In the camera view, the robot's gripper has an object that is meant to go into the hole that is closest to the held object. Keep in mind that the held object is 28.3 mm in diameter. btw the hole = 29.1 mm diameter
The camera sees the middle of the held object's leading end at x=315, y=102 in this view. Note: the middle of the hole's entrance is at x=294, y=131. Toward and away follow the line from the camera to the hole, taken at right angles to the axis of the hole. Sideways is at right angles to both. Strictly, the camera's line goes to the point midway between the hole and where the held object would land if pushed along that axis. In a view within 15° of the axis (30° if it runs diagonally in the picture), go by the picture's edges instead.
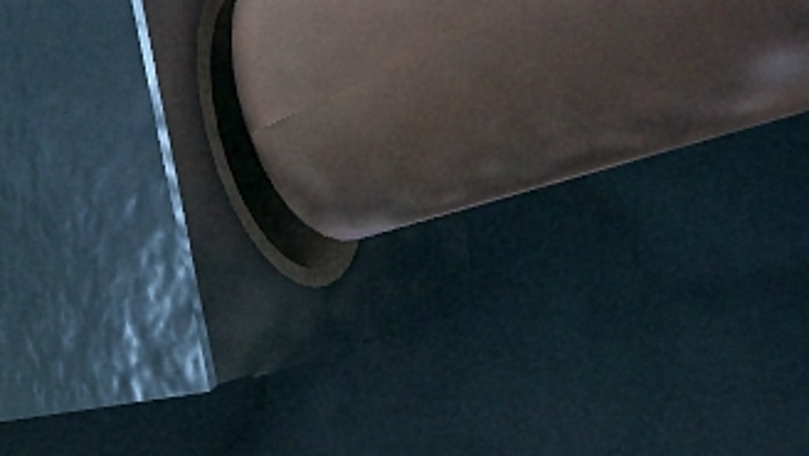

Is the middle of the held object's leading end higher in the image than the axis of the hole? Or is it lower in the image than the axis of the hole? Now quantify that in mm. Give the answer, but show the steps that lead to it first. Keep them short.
Leading end at x=315, y=102, hole at x=294, y=131
Gap along the axis ≈ 3.5 mm
Pushed straight in, it lands at x=285, y=115
Its miss has a component of 18.0 px toward the top of the picture
Scale that way ≈ 10.1 px/mm
Offset = 18.0 / 10.1 = 1.8 mm
Answer: 1.8 mm higher
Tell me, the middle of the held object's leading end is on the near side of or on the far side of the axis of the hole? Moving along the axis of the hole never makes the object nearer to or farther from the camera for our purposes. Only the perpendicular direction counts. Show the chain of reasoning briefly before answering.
Leading end at x=315, y=102, hole at x=294, y=131
Gap along the axis ≈ 3.5 mm
Pushed straight in, it lands at x=285, y=115
Its miss has a component of 4.1 px to the near side
Scale that way ≈ 4.45 px/mm
Offset = 4.1 / 4.45 = 0.9 mm
Answer: Near side
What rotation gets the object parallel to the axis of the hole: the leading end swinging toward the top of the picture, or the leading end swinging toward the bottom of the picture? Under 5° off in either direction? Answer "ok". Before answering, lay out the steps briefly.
Leading end at x=315, y=102
20 mm back along its center line: x=525, y=6
If it were straight, that would be at x=530, y=11
The difference has a component of 6.1 px toward the top of the picture
At about 13.21 px/mm, that's 6.1 / 13.21 = 0.5 mm
Its rear end leans asin(0.5 / 20) = 1° that way, so its leading end points toward the bottom of the picture
Answer: ok
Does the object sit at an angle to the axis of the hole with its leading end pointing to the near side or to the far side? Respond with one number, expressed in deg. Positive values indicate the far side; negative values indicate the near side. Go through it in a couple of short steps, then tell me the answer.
If it were straight, the object would be seen about 66° from end-on
It's seen about 62° from end-on
Its rear end leans 66 - 62 = 4° to the near side, so its leading end points to the far side
Answer: 4
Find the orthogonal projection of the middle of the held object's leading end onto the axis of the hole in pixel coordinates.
x=324, y=118
